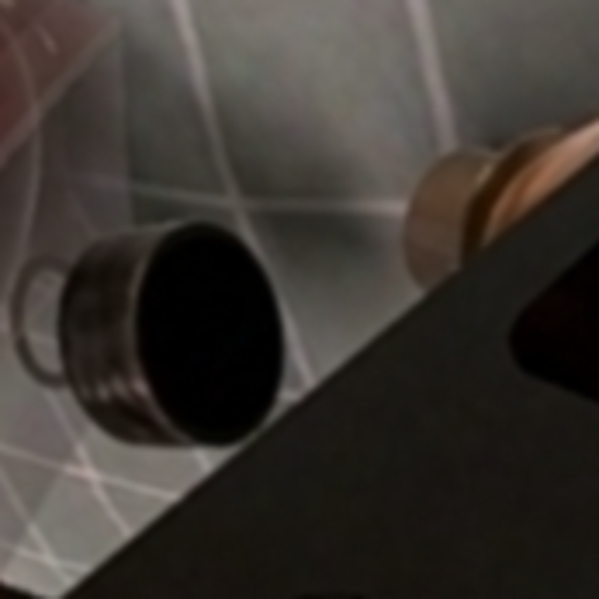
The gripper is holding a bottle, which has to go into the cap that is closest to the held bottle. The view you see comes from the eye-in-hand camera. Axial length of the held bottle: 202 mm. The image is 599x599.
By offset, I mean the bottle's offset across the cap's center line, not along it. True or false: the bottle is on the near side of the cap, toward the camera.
False

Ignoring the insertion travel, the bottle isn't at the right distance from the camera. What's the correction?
Bring it closer to the camera.

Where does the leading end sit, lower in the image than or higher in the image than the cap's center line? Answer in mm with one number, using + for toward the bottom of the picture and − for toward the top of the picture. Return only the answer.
-10.9

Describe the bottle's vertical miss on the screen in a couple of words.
Too far up

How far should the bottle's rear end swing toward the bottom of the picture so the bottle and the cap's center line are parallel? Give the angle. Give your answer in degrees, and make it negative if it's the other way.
-19

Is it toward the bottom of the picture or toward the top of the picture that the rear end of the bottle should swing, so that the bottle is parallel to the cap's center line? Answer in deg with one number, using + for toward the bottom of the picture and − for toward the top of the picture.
-19

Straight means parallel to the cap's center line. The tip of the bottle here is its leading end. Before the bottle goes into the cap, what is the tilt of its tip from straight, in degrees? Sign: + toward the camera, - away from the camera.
-15°

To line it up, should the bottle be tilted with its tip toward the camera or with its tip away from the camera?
Tilt it 15° with its tip toward the camera.
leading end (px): (461,225)
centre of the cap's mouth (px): (214,334)
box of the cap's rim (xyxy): [143, 235, 277, 433]
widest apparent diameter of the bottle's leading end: 158 px
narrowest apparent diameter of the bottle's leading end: 110 px
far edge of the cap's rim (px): (276,325)
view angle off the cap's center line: 47°
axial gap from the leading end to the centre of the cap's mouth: 32.2 mm
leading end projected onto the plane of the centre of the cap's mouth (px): (284,250)
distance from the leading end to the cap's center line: 21.3 mm
